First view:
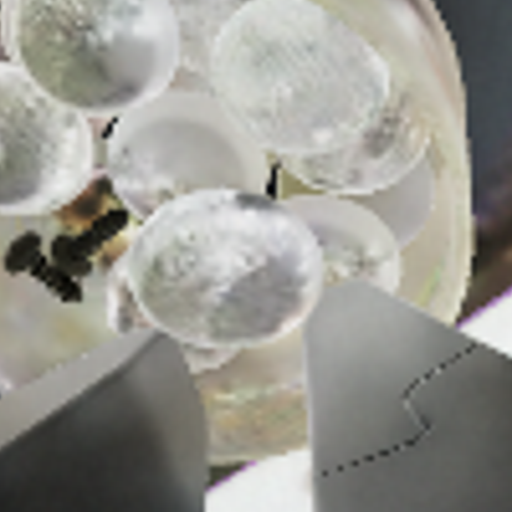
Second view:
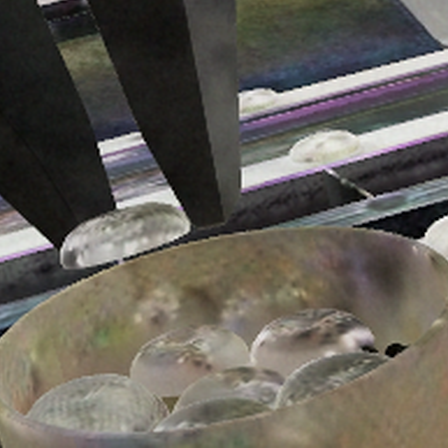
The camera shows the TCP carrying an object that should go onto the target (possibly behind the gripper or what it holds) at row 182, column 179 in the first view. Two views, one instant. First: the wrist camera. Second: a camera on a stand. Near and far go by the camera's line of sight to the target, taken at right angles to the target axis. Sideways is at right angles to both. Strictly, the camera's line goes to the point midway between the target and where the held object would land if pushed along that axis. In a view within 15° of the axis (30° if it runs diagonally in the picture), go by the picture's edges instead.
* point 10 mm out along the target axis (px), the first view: [155, 237]
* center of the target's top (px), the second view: [230, 383]
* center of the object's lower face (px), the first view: [225, 264]
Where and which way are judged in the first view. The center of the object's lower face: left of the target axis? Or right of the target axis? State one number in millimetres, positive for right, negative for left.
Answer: 6.2
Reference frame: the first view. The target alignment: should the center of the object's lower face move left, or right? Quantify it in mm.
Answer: left, 6.2 mm
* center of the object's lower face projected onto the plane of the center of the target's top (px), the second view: [162, 391]
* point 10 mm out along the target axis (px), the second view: [211, 302]
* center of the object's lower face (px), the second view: [127, 248]
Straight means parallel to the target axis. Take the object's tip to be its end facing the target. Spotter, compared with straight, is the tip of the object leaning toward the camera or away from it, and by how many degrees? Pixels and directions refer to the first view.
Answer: Toward the camera, 3.1°
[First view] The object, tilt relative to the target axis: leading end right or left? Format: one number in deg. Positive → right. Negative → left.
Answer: -11.1
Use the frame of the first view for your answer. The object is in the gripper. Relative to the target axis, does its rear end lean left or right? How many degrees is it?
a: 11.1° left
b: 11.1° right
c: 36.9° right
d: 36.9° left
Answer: b
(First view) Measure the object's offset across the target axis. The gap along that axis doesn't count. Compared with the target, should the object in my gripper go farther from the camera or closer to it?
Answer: It should go farther from the camera.
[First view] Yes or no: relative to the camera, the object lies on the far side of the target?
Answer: No
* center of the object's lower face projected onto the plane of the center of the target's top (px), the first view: [260, 160]
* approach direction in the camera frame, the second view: [0.23, 0.96, 0.12]
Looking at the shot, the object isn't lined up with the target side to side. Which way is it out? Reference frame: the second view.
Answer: Left
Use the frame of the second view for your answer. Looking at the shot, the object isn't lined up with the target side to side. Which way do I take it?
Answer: Right
